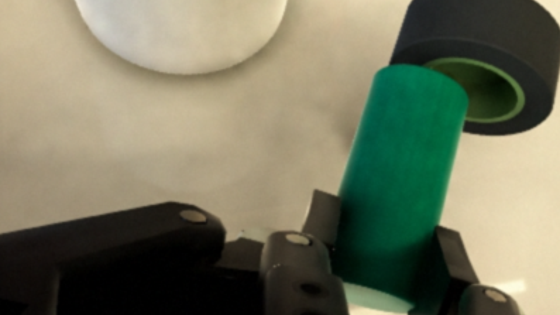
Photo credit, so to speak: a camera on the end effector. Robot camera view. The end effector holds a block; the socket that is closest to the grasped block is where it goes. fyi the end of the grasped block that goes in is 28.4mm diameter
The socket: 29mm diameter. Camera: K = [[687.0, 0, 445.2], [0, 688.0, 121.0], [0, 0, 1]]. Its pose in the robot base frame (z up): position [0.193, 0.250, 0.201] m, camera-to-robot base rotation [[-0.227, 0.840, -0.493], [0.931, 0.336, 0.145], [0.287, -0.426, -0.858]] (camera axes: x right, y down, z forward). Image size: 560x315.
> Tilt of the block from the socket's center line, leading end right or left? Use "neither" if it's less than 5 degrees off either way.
neither

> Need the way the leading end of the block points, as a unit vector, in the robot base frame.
[-1.00, -0.02, 0.06]

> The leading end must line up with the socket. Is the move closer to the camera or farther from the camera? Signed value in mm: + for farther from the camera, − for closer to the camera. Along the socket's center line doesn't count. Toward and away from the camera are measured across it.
2.5

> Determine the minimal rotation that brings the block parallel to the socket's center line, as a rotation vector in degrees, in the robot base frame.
[0, -3, -1]

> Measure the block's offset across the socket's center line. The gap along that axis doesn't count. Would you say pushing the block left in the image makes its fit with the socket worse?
Yes

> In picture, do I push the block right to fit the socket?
Yes

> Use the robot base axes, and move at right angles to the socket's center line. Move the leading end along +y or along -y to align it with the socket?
+y

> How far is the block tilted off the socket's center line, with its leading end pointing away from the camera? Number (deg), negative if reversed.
-4

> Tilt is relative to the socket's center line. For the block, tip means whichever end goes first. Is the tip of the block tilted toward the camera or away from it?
toward

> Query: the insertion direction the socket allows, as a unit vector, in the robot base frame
[-1.00, 0.00, 0.00]
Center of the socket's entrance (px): (469, 92)
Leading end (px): (421, 89)
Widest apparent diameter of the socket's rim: 98 px
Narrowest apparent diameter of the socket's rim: 53 px
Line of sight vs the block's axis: 62 degrees
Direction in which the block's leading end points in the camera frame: [0.22, -0.87, 0.44]
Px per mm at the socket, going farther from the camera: 1.8
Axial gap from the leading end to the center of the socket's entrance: 5.2 mm
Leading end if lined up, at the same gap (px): (465, 106)
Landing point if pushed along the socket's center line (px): (425, 75)
